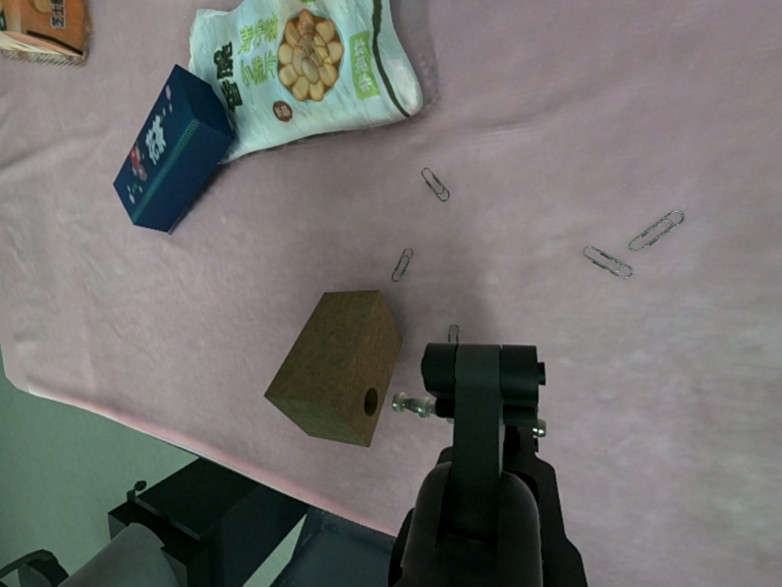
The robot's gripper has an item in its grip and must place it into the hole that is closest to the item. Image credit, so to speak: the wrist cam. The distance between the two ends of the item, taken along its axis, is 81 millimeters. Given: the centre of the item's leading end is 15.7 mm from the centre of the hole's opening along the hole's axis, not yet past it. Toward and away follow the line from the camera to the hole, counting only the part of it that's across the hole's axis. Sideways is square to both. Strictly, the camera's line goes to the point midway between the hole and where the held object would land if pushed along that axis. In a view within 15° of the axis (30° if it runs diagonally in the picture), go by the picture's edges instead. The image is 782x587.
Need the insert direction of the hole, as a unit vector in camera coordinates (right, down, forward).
[-0.91, 0.04, 0.42]
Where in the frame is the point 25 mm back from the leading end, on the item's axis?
[435, 408]
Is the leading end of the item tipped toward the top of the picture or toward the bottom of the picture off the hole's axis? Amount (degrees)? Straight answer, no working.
3.0° up
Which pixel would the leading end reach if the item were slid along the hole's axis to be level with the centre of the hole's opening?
[373, 398]
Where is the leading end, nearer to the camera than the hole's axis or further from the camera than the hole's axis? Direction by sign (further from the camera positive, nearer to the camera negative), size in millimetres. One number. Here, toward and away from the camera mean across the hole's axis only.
1.9
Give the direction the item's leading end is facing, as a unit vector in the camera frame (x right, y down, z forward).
[-0.86, 0.01, 0.50]
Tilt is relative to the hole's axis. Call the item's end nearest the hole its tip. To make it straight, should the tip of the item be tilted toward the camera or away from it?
The tip should be tilted 4.5° toward the camera.
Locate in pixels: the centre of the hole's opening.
[371, 401]
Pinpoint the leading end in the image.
[396, 401]
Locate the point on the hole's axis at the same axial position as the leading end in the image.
[394, 404]
